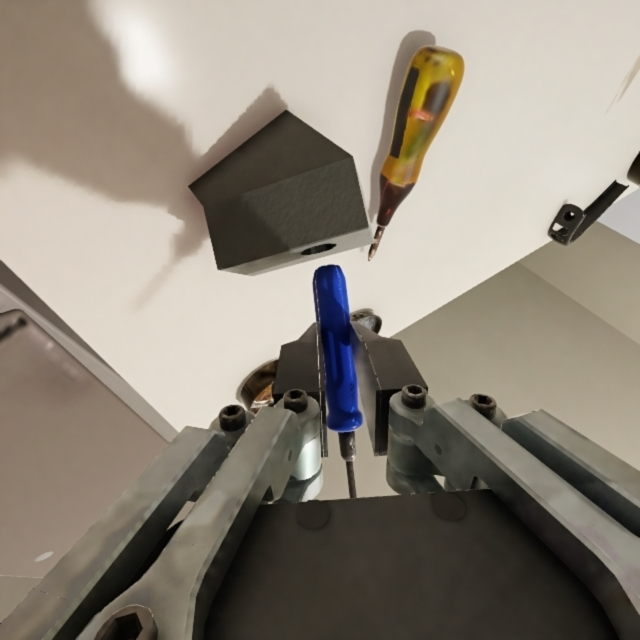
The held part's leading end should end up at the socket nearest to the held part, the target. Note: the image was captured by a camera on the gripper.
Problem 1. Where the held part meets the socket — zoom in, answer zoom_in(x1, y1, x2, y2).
zoom_in(260, 210, 440, 390)
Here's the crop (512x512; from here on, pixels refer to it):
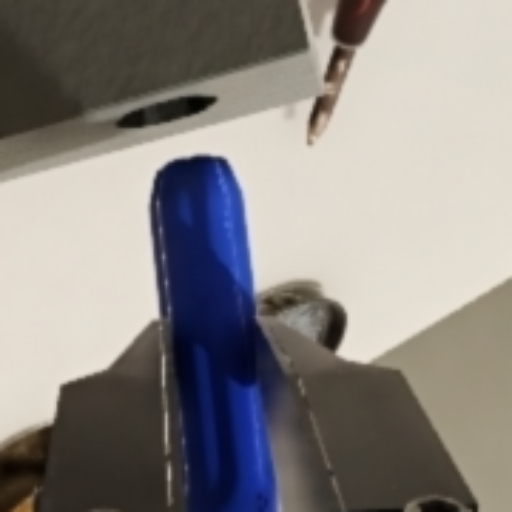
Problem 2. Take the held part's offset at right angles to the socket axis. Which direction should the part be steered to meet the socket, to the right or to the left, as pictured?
It should be steered to the left.
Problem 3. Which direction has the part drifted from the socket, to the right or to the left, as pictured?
It has drifted to the right.
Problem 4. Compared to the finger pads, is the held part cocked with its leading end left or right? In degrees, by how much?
3 degrees left
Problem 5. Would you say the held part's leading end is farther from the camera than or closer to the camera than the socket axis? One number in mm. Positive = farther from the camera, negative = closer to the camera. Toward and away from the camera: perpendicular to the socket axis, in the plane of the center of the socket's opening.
-2.3
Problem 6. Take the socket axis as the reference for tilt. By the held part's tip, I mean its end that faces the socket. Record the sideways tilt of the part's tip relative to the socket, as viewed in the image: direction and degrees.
Right, 6°
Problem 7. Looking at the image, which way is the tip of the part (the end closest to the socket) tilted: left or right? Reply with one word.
right
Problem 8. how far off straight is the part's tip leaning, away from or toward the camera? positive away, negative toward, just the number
+6°
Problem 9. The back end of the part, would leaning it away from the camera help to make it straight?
Yes
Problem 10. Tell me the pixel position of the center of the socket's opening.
[166, 112]
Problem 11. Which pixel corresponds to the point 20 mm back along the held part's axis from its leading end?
[206, 293]
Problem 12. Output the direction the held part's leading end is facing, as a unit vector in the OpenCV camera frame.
[-0.11, -0.99, 0.10]
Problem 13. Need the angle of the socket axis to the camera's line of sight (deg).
78
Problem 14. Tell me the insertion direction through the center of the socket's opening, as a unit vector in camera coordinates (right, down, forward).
[-0.22, -0.98, 0.00]
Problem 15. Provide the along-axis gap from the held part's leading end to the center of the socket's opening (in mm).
8.5
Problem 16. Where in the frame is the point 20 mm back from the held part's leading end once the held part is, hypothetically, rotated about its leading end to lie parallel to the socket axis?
[221, 292]
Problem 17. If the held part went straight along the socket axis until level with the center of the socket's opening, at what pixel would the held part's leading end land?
[179, 105]
